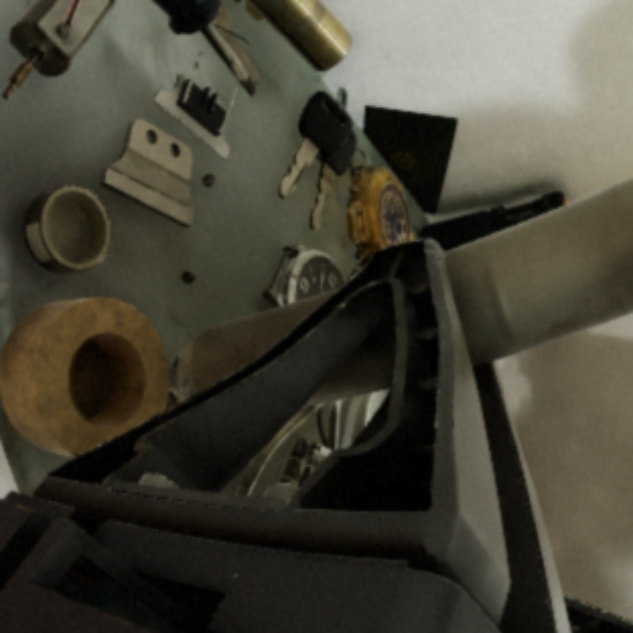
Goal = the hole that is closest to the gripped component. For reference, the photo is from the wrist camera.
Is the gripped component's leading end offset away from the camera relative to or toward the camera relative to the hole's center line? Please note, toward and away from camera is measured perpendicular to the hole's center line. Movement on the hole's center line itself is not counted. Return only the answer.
away

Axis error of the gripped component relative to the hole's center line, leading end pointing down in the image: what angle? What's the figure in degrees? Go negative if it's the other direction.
9.6

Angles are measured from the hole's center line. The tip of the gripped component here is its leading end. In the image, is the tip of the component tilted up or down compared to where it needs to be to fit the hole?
down

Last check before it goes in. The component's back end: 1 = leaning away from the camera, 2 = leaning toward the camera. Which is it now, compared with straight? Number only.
1

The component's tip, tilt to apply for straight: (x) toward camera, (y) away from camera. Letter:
y
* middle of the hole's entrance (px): (108, 380)
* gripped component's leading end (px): (203, 376)
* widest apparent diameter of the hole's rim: 95 px
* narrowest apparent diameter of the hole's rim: 77 px
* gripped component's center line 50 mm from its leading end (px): (392, 329)
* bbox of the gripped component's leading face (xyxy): [176, 339, 228, 415]
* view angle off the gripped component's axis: 50.9°
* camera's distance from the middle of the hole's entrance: 15.9 cm
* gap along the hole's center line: 17.6 mm
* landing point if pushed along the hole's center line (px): (154, 376)
